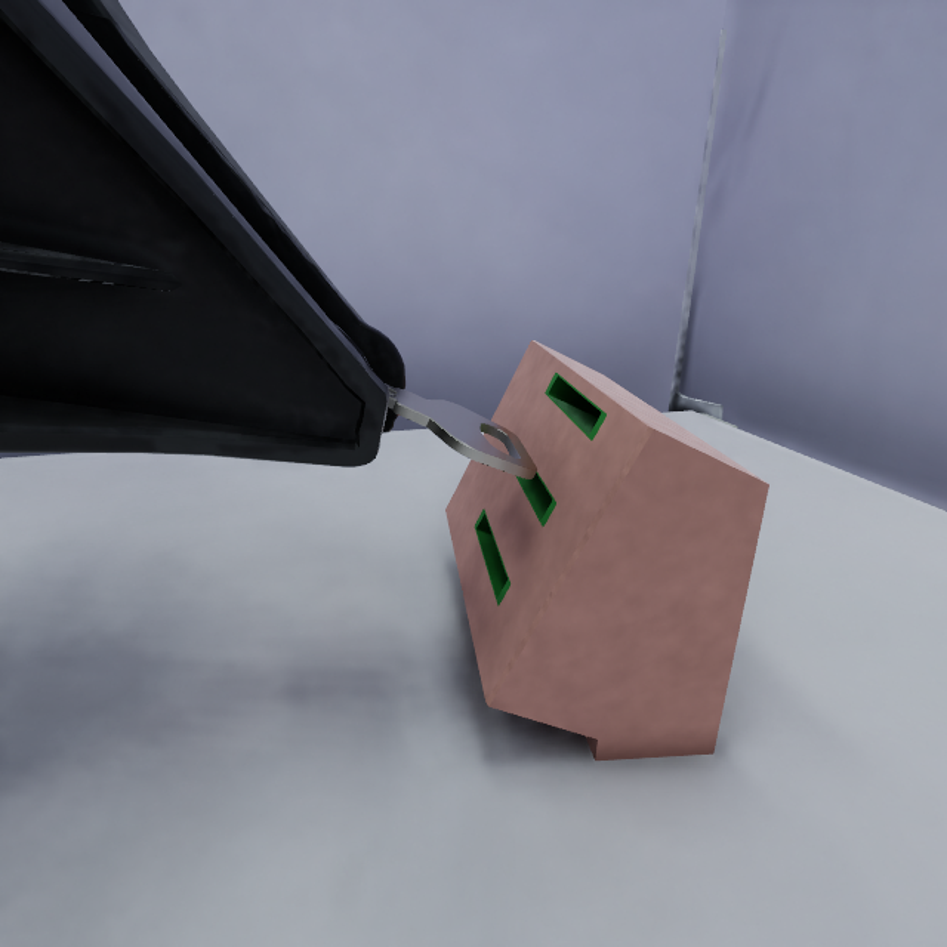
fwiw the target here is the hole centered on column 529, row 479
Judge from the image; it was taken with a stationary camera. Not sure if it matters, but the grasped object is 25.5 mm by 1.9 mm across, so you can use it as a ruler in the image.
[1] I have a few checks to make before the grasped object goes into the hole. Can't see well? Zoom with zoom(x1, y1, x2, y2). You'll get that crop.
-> zoom(280, 290, 600, 610)
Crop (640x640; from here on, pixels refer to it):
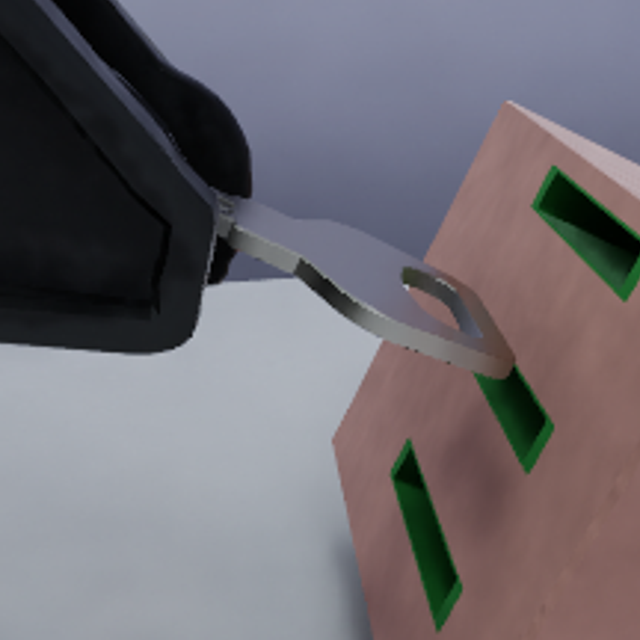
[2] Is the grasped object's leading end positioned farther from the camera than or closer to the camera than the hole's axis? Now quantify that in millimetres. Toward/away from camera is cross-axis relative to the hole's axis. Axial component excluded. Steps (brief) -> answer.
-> Leading end at (492, 333), hole at (500, 380)
Gap along the axis ≈ 5.0 mm
Pushed straight in, it lands at (540, 354)
Its miss has a component of 26.7 px closer to the camera
Scale that way ≈ 3.94 px/mm
Offset = 26.7 / 3.94 = 6.8 mm
Answer: closer, 6.8 mm
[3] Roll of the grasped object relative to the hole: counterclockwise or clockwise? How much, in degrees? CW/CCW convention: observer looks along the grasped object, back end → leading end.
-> clockwise, 1°
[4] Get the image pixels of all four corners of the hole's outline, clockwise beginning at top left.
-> (481, 313), (547, 420), (523, 462), (462, 348)
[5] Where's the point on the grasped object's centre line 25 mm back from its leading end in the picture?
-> (234, 219)
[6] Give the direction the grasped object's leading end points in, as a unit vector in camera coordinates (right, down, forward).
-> [0.89, 0.37, 0.28]
